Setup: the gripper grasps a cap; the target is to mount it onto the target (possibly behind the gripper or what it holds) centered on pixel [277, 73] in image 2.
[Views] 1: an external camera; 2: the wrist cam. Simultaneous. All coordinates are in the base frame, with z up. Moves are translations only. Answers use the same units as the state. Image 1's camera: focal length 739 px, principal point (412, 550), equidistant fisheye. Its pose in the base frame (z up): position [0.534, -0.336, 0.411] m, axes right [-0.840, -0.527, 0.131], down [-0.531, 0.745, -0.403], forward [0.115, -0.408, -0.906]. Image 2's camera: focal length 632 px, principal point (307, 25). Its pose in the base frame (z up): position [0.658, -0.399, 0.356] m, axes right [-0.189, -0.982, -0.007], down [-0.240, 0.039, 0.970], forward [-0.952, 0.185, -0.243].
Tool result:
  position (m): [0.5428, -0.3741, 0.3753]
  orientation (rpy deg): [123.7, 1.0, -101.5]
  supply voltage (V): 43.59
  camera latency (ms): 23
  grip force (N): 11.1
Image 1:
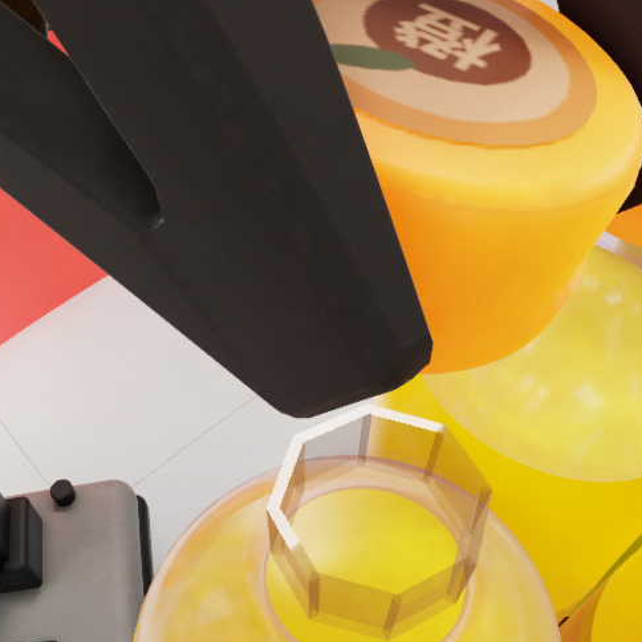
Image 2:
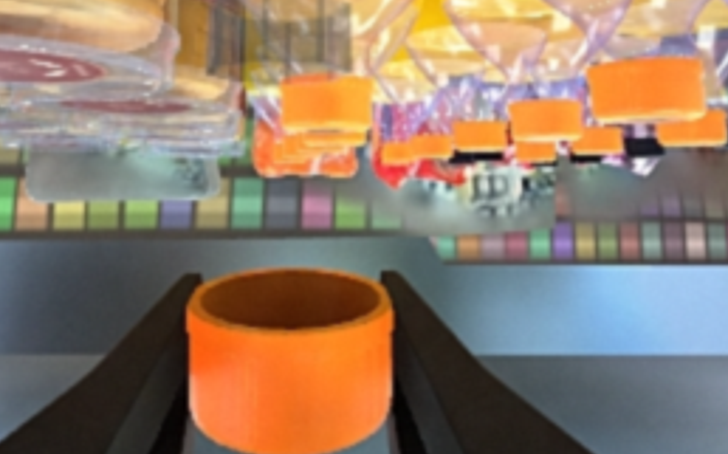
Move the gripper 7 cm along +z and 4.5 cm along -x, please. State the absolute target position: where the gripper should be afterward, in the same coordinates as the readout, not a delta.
[0.4978, -0.3741, 0.4453]
